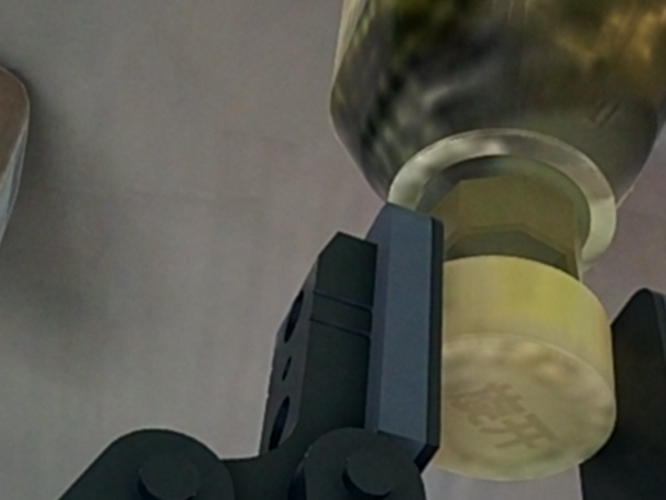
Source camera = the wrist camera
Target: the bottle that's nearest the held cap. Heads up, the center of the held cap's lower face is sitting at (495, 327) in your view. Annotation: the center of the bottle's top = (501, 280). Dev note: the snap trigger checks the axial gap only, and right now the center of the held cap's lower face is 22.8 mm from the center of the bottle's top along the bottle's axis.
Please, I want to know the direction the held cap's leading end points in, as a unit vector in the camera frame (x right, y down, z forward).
[0.03, -0.71, 0.70]

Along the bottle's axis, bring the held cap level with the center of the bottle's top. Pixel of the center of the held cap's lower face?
(501, 208)

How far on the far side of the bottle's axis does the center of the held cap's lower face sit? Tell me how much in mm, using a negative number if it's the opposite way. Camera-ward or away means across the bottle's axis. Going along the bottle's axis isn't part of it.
-15

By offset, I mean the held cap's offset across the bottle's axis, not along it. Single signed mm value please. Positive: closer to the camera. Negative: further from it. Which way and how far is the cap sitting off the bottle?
15

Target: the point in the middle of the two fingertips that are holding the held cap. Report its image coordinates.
(512, 336)

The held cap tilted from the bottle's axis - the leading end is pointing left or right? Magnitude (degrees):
Left, 0.3°

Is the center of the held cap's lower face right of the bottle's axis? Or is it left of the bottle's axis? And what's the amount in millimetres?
Left, 1 mm

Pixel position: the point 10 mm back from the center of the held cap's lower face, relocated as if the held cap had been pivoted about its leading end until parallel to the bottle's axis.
(492, 388)

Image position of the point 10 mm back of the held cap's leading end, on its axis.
(492, 389)

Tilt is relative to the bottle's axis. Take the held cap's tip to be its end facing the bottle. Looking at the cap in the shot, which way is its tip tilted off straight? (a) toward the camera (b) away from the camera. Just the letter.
a

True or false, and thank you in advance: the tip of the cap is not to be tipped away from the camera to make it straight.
False
